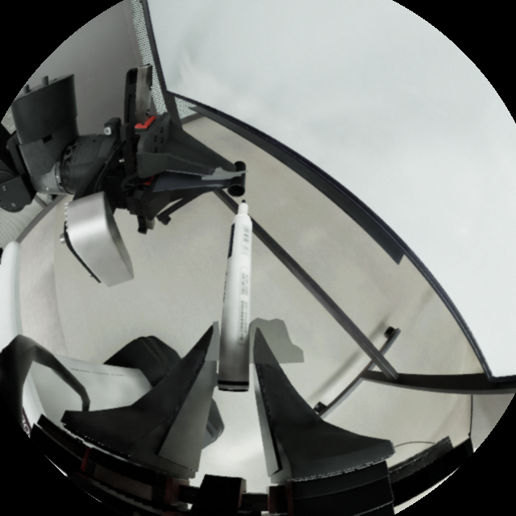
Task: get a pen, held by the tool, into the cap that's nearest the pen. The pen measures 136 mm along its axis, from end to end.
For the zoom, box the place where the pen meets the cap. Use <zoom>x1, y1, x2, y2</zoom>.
<zoom>190, 140, 290, 240</zoom>
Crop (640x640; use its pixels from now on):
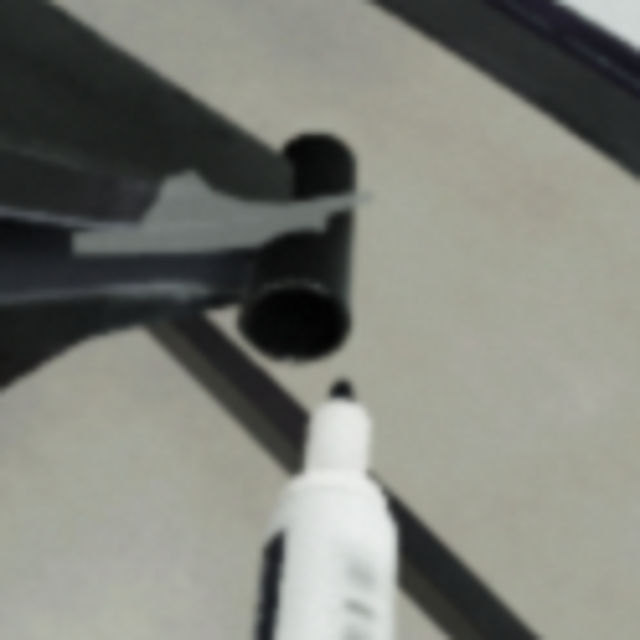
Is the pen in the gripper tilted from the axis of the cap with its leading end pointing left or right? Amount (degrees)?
0°
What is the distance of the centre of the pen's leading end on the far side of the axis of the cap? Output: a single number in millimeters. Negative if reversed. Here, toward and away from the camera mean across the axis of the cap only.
6.6
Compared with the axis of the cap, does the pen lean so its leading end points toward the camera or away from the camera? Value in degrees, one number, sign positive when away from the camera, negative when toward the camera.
4
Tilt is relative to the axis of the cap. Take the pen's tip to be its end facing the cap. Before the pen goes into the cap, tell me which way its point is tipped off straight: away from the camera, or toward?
Away
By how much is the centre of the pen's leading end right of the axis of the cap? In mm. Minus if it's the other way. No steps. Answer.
6.8
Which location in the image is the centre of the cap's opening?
(294, 324)
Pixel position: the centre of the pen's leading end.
(342, 381)
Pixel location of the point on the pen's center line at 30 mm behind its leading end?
(329, 552)
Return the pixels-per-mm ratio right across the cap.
8.0
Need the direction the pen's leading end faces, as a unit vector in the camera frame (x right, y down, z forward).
[0.00, -0.83, 0.55]
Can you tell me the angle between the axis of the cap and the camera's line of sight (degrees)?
42°
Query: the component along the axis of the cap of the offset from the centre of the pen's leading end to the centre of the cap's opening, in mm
2.8 mm
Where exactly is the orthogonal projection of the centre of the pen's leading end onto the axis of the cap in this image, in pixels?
(292, 339)
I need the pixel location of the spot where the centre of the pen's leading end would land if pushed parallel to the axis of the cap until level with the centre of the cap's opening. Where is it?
(344, 367)
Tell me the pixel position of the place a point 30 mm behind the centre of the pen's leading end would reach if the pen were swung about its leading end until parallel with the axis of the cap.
(329, 565)
